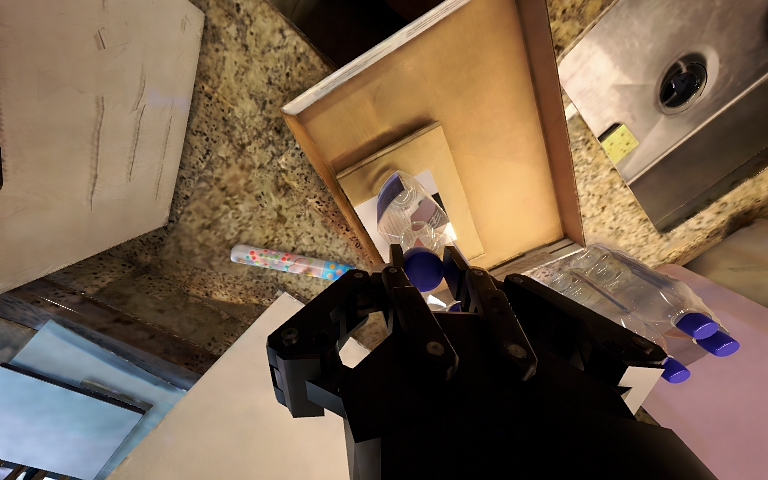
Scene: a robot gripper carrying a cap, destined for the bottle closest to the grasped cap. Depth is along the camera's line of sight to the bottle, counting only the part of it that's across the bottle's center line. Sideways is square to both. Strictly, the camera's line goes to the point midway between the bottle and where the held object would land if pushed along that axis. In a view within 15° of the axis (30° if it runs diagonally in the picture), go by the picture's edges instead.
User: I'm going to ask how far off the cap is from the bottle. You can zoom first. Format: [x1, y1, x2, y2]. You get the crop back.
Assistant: [370, 200, 470, 300]
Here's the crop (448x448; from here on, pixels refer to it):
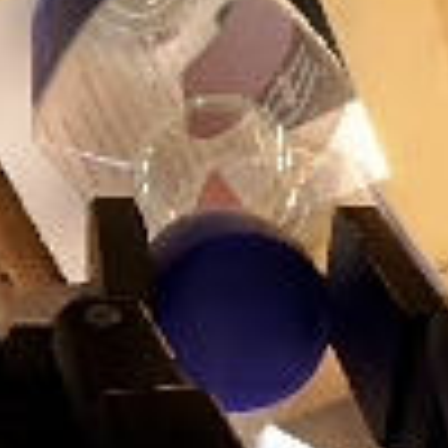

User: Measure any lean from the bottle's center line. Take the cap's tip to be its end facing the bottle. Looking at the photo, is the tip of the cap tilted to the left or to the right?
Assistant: To the left.

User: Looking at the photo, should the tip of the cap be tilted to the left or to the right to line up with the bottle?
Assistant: To the right.

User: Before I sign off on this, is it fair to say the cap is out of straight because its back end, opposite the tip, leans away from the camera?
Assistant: No

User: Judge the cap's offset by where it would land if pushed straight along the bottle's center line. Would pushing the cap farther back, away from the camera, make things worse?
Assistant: Yes

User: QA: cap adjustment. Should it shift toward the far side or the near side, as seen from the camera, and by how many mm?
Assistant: Near side, 3 mm
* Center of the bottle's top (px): (229, 210)
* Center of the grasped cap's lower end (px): (218, 289)
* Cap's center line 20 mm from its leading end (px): (239, 323)
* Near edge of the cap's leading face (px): (187, 210)
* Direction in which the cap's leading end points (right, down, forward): [-0.02, -0.16, 0.99]
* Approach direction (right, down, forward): [-0.03, -0.43, 0.90]
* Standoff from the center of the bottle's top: 20 mm
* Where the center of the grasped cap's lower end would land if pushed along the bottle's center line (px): (200, 235)
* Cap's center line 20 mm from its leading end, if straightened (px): (239, 356)
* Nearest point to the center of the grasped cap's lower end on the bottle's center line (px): (249, 262)
